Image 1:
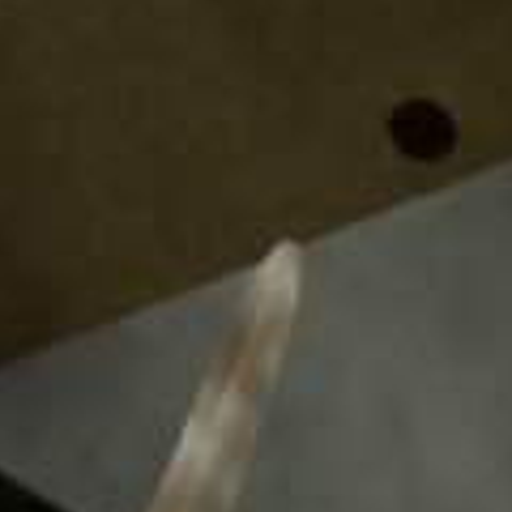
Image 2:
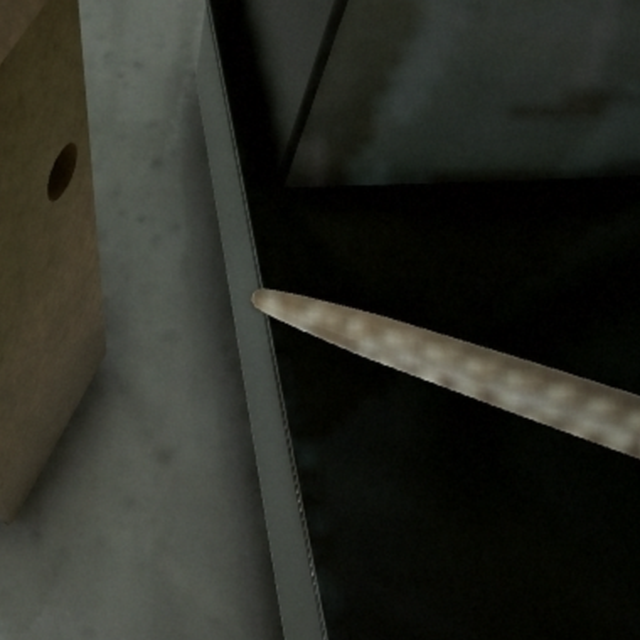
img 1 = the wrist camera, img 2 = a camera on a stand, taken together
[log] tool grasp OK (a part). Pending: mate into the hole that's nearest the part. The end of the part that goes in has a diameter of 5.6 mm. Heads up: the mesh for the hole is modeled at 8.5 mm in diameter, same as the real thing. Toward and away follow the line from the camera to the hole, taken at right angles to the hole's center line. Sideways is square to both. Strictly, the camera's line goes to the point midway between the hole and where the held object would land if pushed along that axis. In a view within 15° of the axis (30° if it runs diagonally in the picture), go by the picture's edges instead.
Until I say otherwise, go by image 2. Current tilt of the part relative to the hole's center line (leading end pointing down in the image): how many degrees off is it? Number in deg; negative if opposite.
+4
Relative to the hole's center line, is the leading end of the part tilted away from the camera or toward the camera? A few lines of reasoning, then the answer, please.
If it were straight, the part would be seen about 87° from end-on
It's seen about 68° from end-on
Its rear end leans 87 - 68 = 19° toward the camera, so its leading end points away from the camera
Final answer: away
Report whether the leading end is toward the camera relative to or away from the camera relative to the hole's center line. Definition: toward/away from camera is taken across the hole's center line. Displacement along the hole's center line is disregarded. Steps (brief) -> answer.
Image 2: leading end at x=254, y=296, hole at x=62, y=172
Image 1: leading end at x=289, y=250, hole at x=422, y=130
Let g be the gap along the axis, d the offset away from image 2's camera, and s the offset downward in image 2
s ≈ 6.0 mm
In image 2 it looks 29.1 mm out along the axis: 0.94 g + 0.35 d - 0.01 s = 29.1
In image 1 it looks 18.6 mm out along the axis: 0.54 g + 0.84 d - 0.03 s = 18.6
Solving: g = 29.8 mm, d = 3.2 mm
Final answer: away
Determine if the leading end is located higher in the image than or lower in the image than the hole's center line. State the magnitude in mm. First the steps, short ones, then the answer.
Leading end at x=254, y=296, hole at x=62, y=172
Gap along the axis ≈ 30.0 mm
Pushed straight in, it lands at x=53, y=214
Its miss has a component of 42.5 px down in the image
Scale that way ≈ 7.15 px/mm
Offset = 42.5 / 7.15 = 5.9 mm
Final answer: lower, 5.9 mm
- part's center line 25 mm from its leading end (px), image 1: x=258, y=331
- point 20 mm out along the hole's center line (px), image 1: x=374, y=214
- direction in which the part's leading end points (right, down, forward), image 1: [0.13, -0.15, 0.98]
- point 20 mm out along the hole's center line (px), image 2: x=197, y=223
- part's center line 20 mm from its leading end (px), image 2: x=417, y=351
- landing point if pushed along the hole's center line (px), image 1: x=369, y=121
